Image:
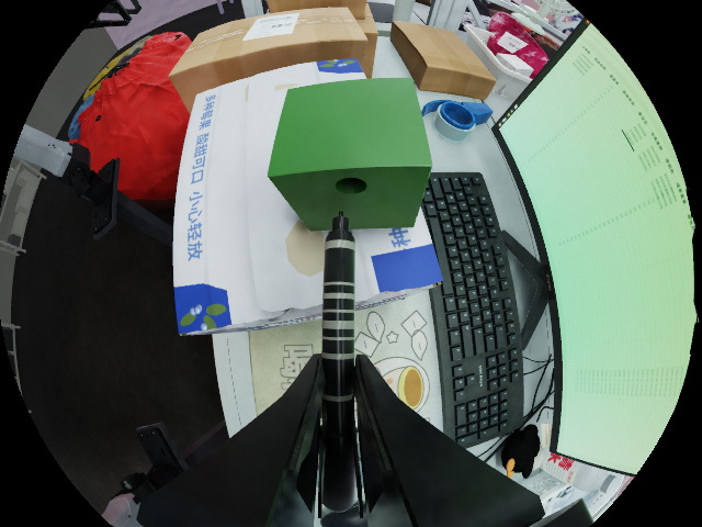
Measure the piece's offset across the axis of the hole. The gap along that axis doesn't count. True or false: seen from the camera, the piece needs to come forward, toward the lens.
True
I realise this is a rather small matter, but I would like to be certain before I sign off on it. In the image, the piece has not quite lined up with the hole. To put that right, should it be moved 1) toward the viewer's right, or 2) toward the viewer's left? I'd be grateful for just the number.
1
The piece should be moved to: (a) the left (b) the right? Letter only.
b
